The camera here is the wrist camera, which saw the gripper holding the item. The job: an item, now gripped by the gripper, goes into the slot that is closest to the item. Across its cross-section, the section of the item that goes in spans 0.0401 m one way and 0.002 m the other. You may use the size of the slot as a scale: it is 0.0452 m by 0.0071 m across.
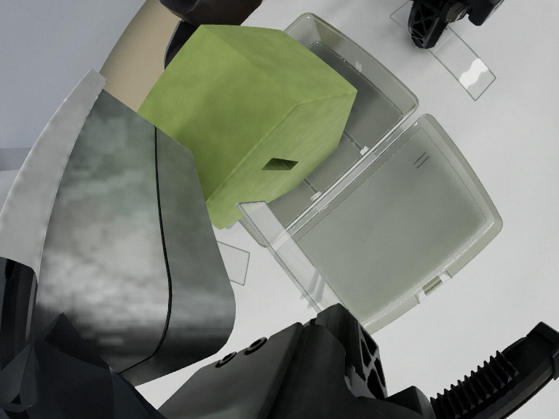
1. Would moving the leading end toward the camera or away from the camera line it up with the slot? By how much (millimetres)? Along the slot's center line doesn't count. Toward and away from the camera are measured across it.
9.1 mm toward
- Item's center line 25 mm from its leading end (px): (280, 240)
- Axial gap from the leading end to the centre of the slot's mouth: 1.8 mm
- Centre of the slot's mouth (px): (282, 165)
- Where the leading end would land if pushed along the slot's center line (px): (249, 199)
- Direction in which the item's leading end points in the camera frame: [-0.60, -0.79, 0.11]
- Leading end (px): (252, 202)

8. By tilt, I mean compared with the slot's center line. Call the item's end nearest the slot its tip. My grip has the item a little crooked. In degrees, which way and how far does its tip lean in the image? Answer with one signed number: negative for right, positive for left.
-4°

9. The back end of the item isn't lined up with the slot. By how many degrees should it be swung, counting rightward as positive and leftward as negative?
+4°

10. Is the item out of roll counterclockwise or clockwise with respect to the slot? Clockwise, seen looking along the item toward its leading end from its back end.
Clockwise
